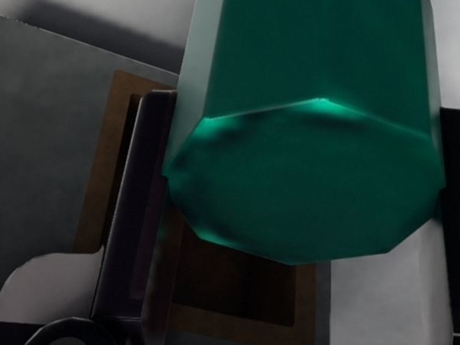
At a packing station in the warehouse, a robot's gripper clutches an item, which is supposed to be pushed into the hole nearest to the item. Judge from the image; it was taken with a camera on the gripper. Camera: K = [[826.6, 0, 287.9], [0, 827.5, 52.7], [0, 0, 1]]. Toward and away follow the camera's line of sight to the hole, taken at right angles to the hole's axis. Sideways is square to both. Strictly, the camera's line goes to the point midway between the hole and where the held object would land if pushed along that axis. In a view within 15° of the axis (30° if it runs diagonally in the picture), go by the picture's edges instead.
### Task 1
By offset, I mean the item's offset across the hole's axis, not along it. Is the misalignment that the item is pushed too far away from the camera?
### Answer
No

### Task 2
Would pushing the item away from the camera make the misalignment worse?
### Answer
No

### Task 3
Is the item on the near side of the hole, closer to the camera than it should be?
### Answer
Yes

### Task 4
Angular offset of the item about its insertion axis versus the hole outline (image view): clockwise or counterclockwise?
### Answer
clockwise

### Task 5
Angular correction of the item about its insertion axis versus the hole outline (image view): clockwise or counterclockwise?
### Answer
counterclockwise

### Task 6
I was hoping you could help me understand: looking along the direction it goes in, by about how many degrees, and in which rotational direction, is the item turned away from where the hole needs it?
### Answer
2.7° clockwise
